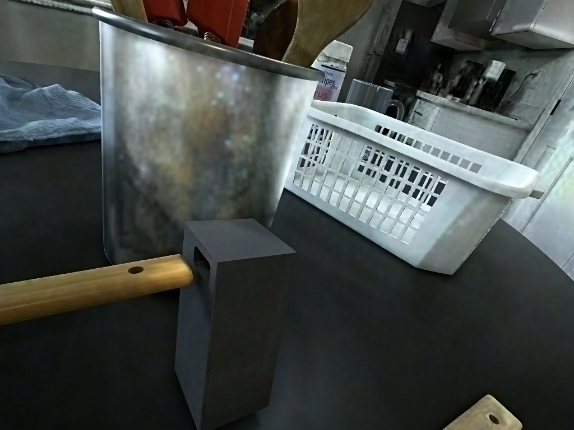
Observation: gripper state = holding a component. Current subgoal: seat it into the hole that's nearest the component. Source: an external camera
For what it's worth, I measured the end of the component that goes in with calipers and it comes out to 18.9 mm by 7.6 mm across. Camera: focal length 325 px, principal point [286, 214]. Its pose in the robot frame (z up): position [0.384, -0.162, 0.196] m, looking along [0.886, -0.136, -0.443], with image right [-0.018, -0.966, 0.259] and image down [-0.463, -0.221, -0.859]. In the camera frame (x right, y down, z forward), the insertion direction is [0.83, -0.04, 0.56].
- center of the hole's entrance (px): [201, 264]
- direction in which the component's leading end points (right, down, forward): [0.84, -0.10, 0.54]
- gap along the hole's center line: 3.9 mm

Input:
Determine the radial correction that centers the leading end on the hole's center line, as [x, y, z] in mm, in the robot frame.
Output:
[-3.9, -2.2, 5.0]

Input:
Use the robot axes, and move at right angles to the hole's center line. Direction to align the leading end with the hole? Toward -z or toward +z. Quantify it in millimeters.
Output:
+z, 5.0 mm

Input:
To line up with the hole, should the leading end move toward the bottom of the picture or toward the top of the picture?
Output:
up

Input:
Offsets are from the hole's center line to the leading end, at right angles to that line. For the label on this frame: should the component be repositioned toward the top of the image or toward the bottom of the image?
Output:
Top

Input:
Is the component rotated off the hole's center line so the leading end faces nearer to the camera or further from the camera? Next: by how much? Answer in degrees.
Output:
nearer, 2 degrees

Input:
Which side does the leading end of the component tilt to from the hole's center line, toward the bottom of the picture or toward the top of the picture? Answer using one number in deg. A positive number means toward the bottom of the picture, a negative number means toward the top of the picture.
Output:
-3

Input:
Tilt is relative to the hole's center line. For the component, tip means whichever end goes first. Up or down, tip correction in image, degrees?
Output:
Down 3°

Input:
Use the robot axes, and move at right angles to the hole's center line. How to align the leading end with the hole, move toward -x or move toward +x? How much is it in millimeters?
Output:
-x, 3.9 mm

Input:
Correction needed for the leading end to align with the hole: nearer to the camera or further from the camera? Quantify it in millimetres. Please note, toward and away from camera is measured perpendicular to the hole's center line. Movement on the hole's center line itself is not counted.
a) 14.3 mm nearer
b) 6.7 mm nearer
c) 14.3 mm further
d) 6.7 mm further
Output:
b

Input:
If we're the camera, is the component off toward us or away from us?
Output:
away from us

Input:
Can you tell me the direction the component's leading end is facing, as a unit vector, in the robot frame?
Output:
[0.51, -0.86, 0.06]
